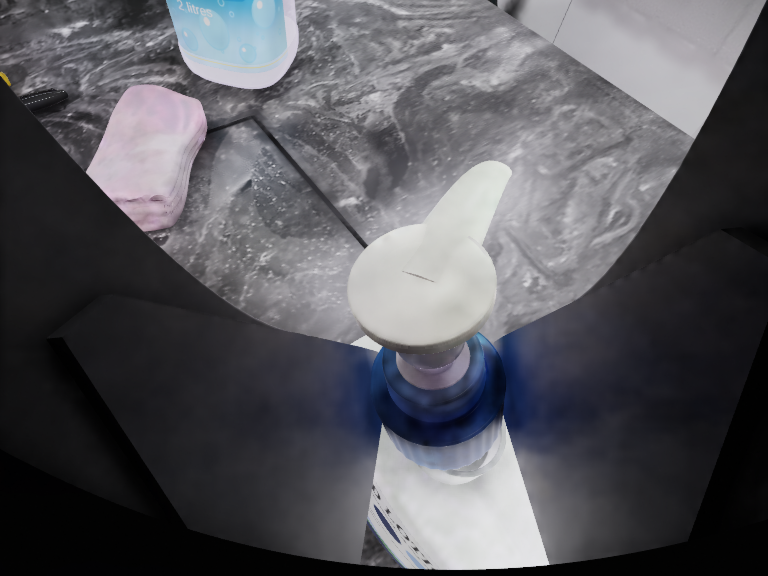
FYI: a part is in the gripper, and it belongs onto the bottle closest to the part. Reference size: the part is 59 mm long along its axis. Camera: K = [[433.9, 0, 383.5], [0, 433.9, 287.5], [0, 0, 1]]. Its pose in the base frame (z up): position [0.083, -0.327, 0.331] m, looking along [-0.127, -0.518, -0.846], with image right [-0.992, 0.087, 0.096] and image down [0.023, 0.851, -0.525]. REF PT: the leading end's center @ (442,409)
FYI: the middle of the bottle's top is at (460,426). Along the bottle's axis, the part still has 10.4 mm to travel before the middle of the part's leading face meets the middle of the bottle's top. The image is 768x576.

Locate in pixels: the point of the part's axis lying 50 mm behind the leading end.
(424,302)
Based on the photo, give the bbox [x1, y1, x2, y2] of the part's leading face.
[384, 356, 502, 470]
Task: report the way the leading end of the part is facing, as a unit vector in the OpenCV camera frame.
[0.17, 0.58, 0.80]
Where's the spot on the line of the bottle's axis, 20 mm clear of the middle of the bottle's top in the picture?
(481,404)
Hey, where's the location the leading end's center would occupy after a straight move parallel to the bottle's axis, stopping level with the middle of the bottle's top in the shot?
(434,420)
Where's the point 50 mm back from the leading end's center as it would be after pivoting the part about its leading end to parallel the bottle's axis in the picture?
(507,319)
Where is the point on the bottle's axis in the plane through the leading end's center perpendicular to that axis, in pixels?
(470,416)
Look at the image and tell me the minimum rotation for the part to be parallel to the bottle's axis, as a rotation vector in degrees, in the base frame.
[-5, -15, 0]
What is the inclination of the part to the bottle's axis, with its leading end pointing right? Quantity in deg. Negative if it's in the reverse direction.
15
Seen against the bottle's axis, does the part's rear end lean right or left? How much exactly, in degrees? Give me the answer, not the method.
Left, 15°
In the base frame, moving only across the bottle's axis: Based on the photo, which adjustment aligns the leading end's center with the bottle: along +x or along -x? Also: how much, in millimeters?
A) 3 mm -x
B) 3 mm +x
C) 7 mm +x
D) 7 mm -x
D
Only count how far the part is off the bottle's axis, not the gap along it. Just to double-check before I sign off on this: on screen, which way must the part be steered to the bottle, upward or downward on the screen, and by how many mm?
Downward, 1 mm
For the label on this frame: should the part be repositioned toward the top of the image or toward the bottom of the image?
Bottom
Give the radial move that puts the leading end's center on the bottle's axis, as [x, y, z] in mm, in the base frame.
[-7.1, 2.1, 0.0]
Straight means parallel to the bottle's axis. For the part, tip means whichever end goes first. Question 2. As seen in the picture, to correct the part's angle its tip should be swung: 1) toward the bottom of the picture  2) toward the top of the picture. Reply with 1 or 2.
2
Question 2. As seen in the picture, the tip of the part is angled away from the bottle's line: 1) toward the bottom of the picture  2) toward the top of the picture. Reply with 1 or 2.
1
